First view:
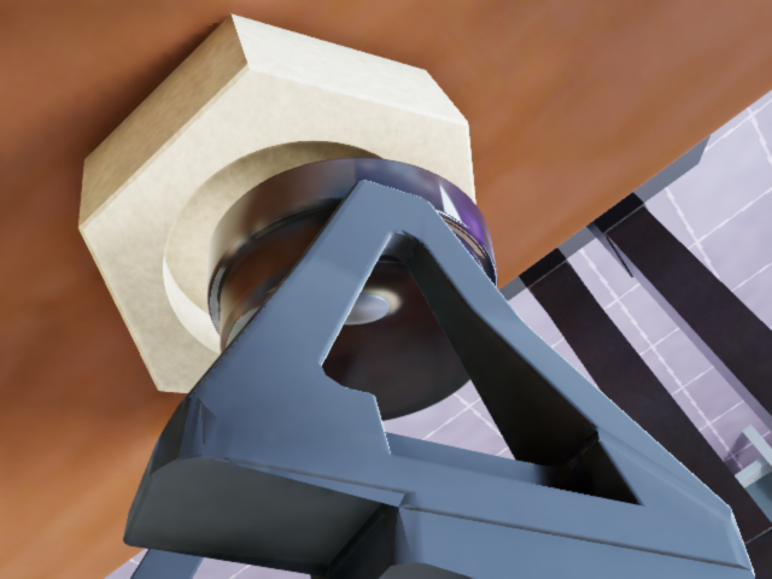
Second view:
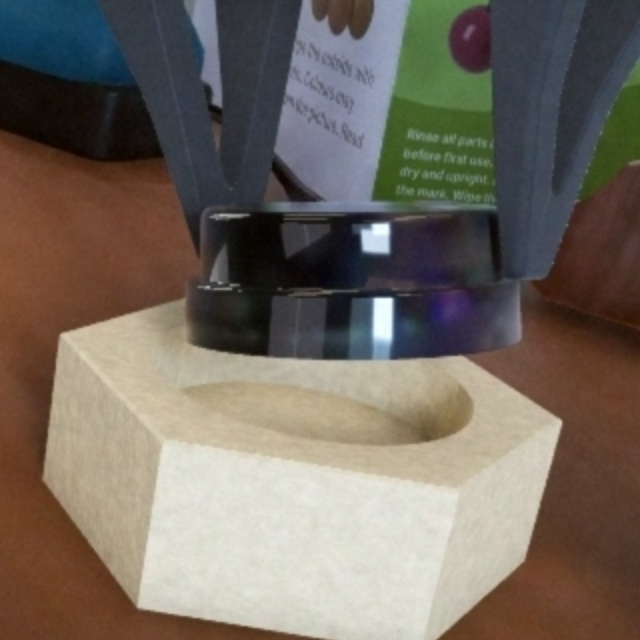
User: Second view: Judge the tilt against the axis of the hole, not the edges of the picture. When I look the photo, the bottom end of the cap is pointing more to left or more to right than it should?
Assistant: right
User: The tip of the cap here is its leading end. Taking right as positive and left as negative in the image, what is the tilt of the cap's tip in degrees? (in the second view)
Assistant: 11°
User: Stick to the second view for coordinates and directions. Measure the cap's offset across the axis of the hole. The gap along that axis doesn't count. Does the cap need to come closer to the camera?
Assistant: No.
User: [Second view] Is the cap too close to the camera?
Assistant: Yes.
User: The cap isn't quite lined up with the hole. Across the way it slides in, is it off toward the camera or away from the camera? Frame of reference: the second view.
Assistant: toward
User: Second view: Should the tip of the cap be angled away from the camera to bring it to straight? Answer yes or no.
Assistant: yes
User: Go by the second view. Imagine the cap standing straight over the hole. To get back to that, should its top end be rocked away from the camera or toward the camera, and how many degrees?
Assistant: Toward the camera, 10 degrees.
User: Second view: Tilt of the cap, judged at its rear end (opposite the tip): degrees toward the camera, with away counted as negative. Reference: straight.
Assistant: -10°
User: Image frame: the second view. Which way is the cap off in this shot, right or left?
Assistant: It's off to the right.
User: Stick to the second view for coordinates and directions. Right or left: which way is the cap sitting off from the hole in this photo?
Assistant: right
